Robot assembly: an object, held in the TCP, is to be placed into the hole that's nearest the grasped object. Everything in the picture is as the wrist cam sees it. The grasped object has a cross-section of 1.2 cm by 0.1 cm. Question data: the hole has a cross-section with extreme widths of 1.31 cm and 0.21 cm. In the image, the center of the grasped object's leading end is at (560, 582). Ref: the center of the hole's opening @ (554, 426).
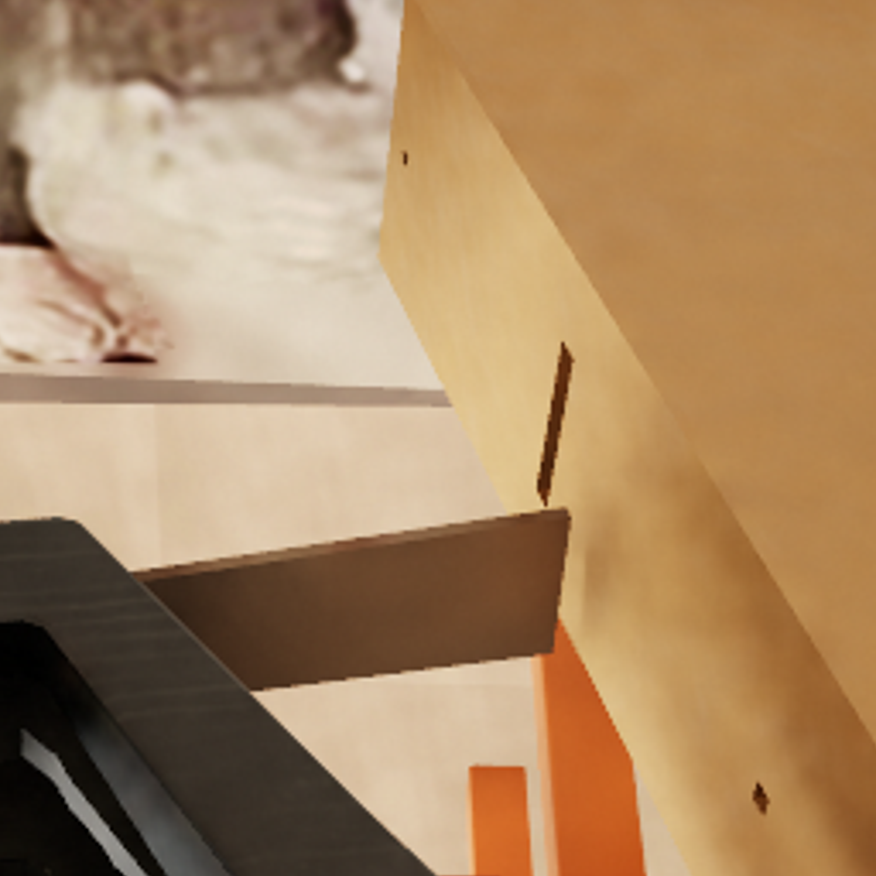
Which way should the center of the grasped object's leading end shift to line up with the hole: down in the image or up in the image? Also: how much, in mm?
up, 10.1 mm
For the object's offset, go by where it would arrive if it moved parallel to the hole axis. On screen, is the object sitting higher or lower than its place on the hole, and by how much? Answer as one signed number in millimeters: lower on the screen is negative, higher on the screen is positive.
-10.1 mm
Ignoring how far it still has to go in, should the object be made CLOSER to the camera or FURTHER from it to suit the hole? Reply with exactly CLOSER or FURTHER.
FURTHER
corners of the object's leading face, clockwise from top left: (567, 506), (573, 516), (552, 654), (547, 643)
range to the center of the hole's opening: 14.9 cm
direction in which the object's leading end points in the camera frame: [0.97, -0.13, 0.19]
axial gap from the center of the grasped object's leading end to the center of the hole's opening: 2.5 mm
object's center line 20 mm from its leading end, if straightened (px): (261, 627)
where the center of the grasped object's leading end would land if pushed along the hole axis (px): (595, 576)
